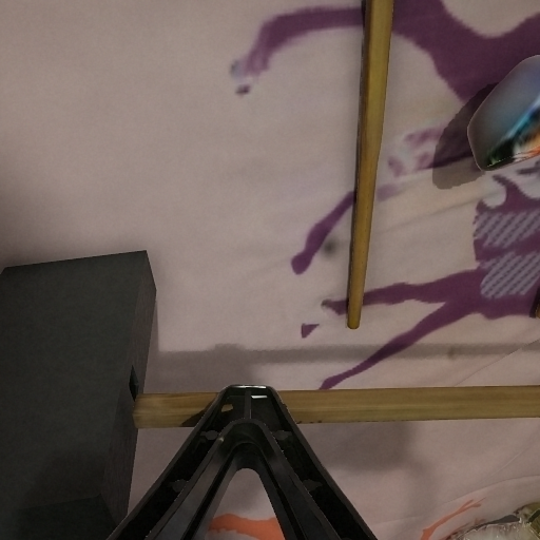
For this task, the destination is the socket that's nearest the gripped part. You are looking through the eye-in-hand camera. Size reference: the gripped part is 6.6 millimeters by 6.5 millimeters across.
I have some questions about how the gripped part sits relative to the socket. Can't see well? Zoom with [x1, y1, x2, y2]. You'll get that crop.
[80, 360, 250, 530]
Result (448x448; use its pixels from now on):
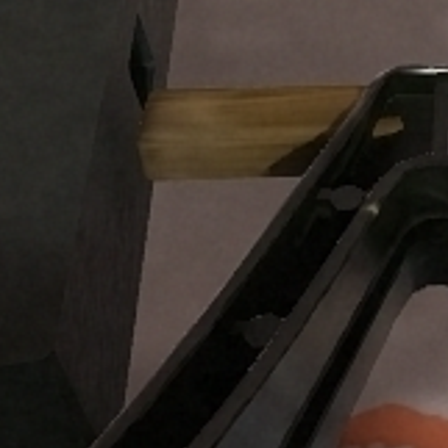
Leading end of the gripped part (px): [144, 135]
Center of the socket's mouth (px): [142, 66]
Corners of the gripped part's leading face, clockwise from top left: [147, 85], [155, 130], [142, 184], [133, 139]
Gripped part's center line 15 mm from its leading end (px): [301, 131]
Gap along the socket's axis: 2.2 mm
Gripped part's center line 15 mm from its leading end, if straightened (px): [300, 111]
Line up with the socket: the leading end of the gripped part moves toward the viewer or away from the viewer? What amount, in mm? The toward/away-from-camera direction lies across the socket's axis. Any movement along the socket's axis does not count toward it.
Away, 9.8 mm
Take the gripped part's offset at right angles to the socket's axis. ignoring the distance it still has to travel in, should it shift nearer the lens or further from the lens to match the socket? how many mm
further from the lens, 9.8 mm
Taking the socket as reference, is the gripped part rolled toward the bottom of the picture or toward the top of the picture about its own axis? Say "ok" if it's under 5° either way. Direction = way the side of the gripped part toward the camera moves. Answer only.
ok
